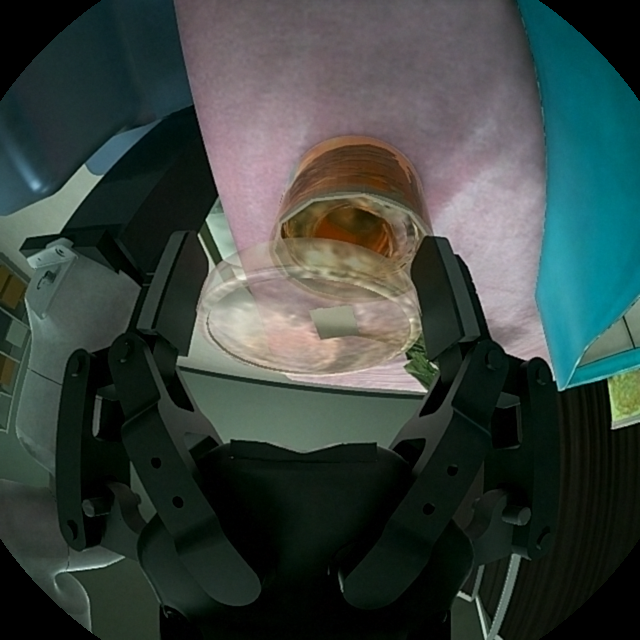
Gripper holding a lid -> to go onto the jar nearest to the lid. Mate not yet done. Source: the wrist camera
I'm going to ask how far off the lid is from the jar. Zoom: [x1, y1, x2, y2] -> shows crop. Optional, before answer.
[160, 110, 510, 460]
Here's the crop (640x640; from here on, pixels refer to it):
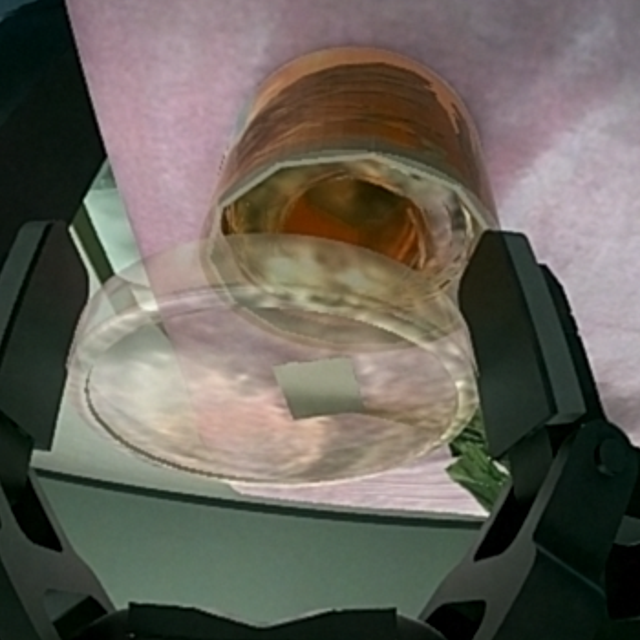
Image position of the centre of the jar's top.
(351, 271)
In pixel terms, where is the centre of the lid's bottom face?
(272, 380)
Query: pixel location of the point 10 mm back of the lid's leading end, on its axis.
(271, 421)
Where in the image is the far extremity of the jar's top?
(337, 345)
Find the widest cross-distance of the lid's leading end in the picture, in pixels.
395 px
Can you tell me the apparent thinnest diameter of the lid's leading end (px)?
219 px
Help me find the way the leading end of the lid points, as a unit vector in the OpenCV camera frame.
[0.01, -0.87, 0.50]
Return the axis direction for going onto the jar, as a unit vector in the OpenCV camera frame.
[0.11, -0.89, 0.44]
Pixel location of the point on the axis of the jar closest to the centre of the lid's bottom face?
(343, 398)
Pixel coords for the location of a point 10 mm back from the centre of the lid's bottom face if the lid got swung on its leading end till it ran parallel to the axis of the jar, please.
(266, 422)
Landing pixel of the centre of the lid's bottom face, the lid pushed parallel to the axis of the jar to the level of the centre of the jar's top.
(291, 252)
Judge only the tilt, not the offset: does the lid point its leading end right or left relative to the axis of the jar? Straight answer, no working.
left
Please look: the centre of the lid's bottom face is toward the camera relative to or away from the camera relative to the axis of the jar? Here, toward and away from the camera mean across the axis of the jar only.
toward
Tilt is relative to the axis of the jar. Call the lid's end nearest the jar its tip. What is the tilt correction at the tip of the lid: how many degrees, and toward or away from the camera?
4.0° toward the camera
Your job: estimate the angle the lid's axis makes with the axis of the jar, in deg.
7.0 degrees
